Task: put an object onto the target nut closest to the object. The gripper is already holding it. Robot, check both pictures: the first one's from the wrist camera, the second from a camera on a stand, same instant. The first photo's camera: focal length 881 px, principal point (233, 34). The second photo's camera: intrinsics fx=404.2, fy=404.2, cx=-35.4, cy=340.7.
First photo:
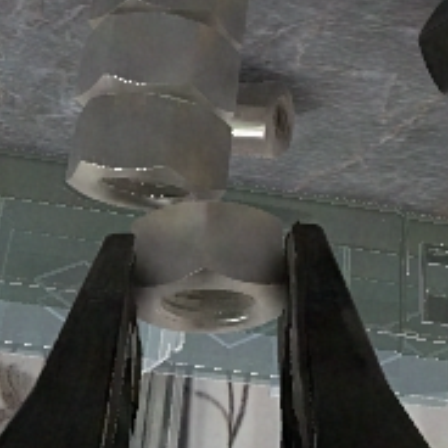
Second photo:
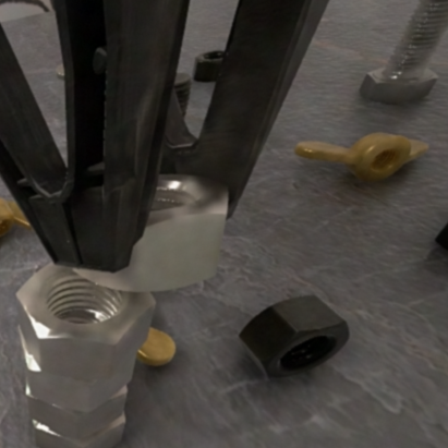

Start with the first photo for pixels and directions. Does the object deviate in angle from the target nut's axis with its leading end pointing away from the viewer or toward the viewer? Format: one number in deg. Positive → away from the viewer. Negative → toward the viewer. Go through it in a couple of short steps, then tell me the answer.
If it were straight, the object would be seen about 77° from end-on
It's seen about 66° from end-on
Its tail end leans 77 - 66 = 11° toward the viewer, so its leading end points away from the viewer
Answer: 11
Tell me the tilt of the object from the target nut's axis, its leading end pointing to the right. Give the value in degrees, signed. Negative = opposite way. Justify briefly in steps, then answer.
Leading end at (207, 230)
10 mm back along its center line: (207, 291)
If it were straight, that would be at (200, 294)
The difference has a component of 6.3 px to the right
At about 6.39 px/mm, that's 6.3 / 6.39 = 1.0 mm
Its tail end leans asin(1.0 / 10) = 6° that way, so its leading end points to the left
Answer: -6
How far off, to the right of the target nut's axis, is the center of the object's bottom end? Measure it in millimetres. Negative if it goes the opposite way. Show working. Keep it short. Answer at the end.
Leading end at (207, 230), target nut at (143, 194)
Gap along the axis ≈ 3.6 mm
Pushed straight on, it lands at (210, 208)
Its miss has a component of 67.8 px to the right
Scale that way ≈ 6.19 px/mm
Offset = 67.8 / 6.19 = 11.0 mm
Answer: 11.0
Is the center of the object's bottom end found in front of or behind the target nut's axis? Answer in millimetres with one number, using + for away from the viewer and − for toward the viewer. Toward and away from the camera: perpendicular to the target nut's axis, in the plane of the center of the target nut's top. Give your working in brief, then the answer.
The first photo: leading end at (207, 230), target nut at (143, 194)
The second photo: leading end at (143, 262), target nut at (82, 292)
Let g be the gap along the axis, d the offset away from the first photo's camera, and s the offset to the right in the first photo
s ≈ 11.0 mm
In the first photo it looks 4.4 mm out along the axis: 0.97 g + 0.25 d - 0.01 s = 4.4
In the second photo it looks 5.6 mm out along the axis: 0.74 g - 0.5 d + 0.45 s = 5.6
Solving: g = 3.6 mm, d = 4.0 mm
Answer: 4.0
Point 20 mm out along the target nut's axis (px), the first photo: (124, 324)
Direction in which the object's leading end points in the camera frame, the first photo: [-0.02, -0.80, 0.60]
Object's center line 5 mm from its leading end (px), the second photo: (145, 237)
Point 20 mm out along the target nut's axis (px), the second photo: (87, 199)
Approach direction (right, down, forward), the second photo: [0.18, 0.66, 0.73]
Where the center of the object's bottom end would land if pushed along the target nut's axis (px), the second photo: (140, 277)
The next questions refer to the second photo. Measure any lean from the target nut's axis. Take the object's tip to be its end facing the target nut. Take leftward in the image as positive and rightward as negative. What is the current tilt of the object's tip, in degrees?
-5°
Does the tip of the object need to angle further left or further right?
Further left
